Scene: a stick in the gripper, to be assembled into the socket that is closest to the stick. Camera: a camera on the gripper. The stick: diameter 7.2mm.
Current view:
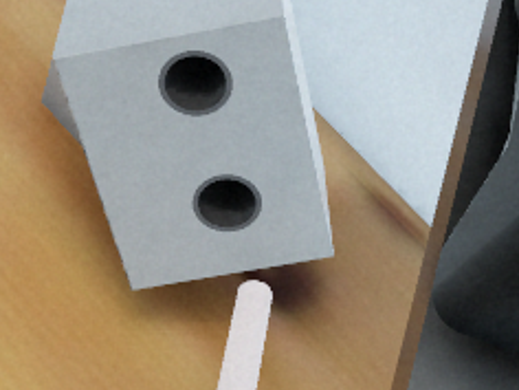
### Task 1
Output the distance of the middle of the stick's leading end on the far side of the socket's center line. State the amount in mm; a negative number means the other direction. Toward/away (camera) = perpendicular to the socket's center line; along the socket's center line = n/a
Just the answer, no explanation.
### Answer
3.6
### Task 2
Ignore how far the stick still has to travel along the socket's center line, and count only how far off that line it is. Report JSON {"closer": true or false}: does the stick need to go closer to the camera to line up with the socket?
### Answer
{"closer": true}
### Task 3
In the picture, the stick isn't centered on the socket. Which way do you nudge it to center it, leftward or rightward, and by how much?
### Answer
Leftward, 6.0 mm
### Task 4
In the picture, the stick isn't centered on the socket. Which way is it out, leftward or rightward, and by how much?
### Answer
Rightward, 6.0 mm
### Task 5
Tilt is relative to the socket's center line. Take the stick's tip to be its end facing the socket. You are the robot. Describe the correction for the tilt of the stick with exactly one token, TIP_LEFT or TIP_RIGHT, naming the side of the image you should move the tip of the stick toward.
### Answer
TIP_LEFT
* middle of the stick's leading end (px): (255, 292)
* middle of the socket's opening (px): (227, 203)
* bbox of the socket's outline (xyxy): [198, 179, 256, 227]
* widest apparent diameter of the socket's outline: 58 px
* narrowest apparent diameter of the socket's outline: 48 px
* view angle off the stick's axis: 39 degrees
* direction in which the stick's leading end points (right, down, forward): [0.11, -0.58, 0.81]
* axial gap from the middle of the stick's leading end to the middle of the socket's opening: 27.5 mm
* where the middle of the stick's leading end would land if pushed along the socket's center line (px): (253, 216)
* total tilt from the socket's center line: 8 degrees
